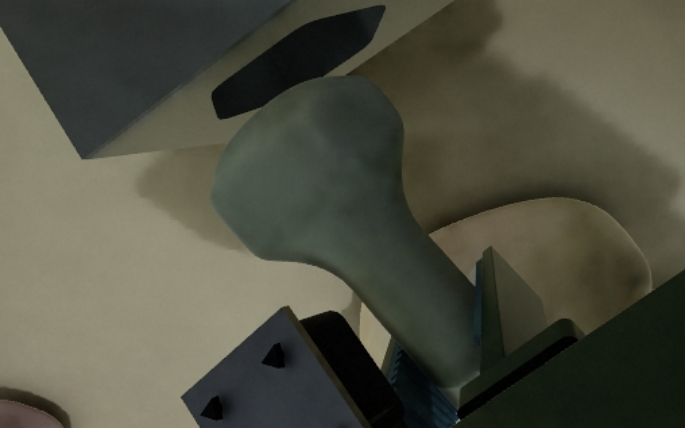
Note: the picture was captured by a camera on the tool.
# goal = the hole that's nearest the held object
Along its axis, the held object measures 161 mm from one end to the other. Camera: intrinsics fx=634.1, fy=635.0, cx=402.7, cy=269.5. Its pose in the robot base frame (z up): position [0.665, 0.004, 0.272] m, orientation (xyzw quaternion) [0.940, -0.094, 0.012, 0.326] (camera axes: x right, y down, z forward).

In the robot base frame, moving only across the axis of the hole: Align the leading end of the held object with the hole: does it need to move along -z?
yes
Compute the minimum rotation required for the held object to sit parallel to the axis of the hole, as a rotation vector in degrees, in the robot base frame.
[0, -6, -10]
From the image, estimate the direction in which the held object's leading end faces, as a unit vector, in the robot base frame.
[-0.50, 0.73, -0.46]
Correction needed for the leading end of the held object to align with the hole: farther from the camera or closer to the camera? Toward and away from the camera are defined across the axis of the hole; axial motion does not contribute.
farther
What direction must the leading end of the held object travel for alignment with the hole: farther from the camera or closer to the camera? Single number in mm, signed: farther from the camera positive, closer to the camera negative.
+12
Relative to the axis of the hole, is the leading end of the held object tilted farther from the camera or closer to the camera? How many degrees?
1 degree farther
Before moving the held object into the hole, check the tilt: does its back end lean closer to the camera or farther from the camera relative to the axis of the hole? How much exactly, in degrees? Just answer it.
1 degree closer
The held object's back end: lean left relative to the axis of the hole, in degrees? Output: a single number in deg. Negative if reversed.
-11
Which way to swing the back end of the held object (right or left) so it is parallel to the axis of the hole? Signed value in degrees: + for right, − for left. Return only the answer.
-11
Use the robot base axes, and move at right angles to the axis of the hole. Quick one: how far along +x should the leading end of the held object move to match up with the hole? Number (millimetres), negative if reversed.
+14
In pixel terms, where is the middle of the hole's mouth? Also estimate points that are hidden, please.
(298,65)
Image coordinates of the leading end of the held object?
(264,119)
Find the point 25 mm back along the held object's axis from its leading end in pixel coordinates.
(325,188)
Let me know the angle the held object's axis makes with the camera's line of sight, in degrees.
76
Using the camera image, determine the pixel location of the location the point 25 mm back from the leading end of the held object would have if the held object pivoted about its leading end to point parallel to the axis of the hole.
(310,199)
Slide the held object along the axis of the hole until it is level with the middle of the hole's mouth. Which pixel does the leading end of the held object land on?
(243,83)
